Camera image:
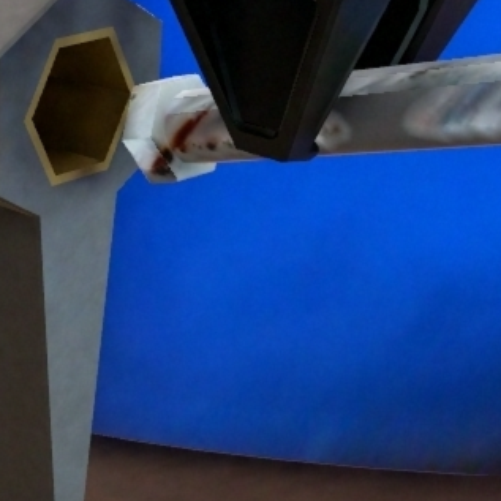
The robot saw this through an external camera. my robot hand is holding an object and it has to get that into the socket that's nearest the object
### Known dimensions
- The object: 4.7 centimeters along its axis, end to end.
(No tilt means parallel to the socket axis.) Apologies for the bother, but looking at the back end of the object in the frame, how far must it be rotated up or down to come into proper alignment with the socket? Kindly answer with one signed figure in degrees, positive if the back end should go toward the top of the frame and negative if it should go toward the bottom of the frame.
-14.4°
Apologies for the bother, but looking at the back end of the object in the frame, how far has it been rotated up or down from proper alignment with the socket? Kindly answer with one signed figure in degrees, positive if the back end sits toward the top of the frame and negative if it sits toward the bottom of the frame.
+14.4°
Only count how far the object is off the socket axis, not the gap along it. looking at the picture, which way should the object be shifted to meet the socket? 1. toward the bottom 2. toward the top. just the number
2
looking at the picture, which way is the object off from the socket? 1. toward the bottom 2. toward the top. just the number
1
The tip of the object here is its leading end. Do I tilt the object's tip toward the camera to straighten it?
Yes.
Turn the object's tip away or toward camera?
toward
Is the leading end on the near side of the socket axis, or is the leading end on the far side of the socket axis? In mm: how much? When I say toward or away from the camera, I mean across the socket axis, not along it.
Far side, 3 mm
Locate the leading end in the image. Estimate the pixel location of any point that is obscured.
[158, 130]
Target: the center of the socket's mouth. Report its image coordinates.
[82, 106]
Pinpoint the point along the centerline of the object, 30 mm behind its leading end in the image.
[427, 106]
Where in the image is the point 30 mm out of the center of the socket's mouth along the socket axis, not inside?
[337, 166]
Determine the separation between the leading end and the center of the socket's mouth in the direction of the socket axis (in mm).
8 mm
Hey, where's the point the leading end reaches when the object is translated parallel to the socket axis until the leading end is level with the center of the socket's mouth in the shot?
[97, 115]
